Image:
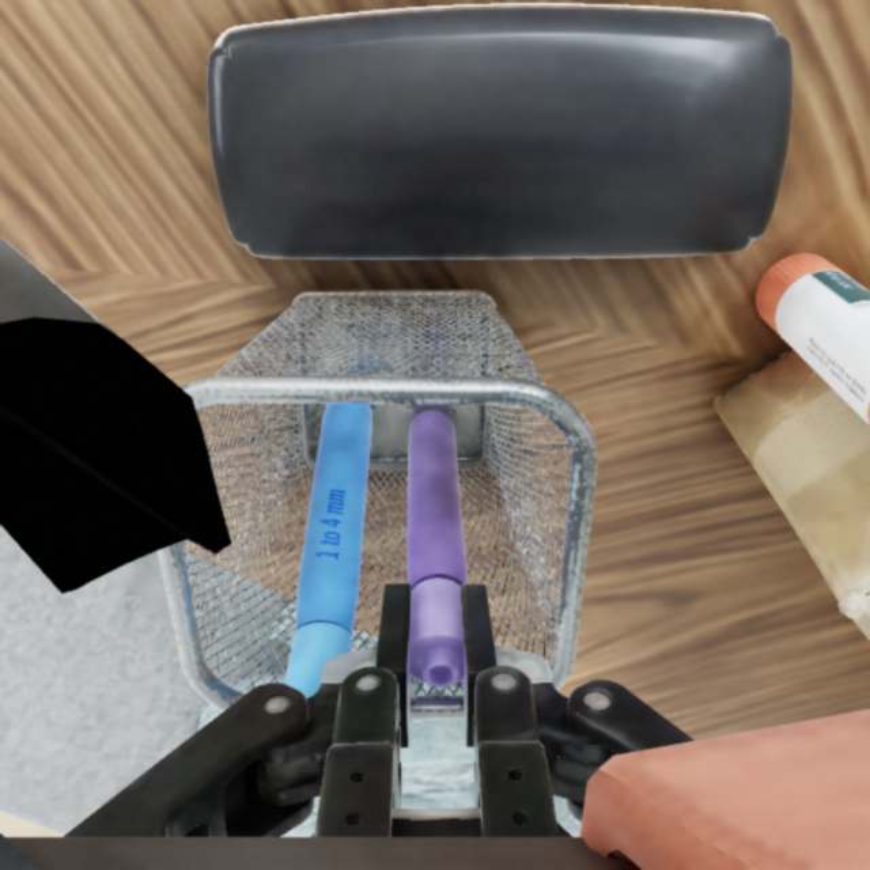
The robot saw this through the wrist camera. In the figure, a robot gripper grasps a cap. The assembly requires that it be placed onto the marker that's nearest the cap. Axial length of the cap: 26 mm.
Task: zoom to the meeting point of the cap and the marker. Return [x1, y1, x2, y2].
[310, 540, 490, 720]
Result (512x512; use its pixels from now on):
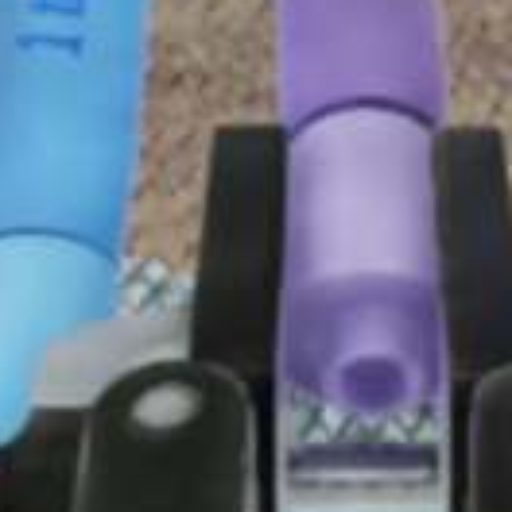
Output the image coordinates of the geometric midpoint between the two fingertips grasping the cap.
x=359, y=217
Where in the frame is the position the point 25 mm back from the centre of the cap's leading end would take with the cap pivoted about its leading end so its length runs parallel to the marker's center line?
x=366, y=374
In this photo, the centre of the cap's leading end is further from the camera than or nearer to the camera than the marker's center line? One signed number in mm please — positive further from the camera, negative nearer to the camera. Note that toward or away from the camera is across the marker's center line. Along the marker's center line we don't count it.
-1
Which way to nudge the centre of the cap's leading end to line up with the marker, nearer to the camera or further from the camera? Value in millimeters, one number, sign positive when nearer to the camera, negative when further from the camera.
-1
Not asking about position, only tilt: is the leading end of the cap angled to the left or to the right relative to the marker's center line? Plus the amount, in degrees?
left, 1°
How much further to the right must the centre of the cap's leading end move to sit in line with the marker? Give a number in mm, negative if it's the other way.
0
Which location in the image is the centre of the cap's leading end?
x=364, y=169
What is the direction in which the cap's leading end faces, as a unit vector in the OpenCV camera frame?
[-0.02, -0.51, 0.86]
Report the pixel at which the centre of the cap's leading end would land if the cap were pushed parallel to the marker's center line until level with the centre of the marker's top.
x=364, y=154
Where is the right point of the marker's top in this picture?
x=451, y=159
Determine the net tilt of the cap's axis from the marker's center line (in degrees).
1°
